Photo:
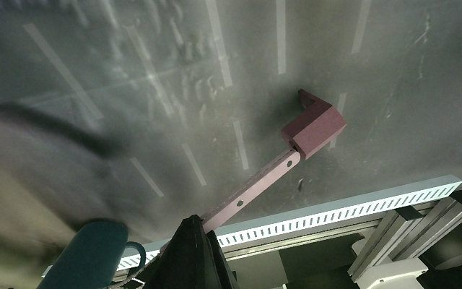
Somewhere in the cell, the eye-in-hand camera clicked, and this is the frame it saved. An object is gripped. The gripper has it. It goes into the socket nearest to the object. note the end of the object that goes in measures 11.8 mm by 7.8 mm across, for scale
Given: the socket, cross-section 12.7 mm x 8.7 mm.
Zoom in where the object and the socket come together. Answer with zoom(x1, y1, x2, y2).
zoom(250, 100, 350, 200)
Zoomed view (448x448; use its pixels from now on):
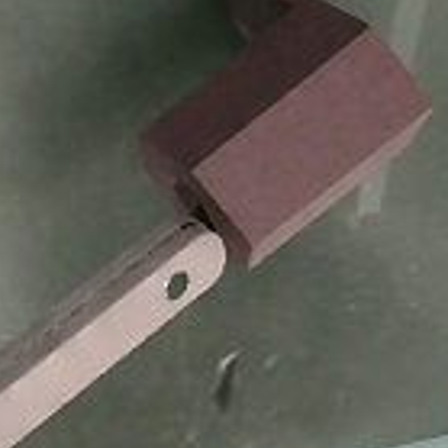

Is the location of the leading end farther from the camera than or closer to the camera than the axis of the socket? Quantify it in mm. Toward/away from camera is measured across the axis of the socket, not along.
Can't tell exactly from this view: somewhere between 17 mm closer and 5 mm closer. A closer look or another angle would help.

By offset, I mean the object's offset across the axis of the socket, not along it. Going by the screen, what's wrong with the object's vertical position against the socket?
It's low

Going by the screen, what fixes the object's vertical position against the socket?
Bring it higher

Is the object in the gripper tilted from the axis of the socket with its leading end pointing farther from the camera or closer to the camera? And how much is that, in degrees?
Farther, 15°
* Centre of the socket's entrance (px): (191, 203)
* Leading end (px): (208, 237)
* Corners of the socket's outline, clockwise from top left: (164, 171), (194, 191), (219, 236), (189, 214)
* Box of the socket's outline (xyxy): [164, 171, 219, 236]
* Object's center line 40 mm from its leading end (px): (28, 380)
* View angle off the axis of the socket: 77°
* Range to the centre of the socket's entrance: 13.6 cm
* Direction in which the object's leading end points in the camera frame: [0.80, -0.57, 0.17]
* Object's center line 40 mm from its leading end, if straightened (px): (27, 381)
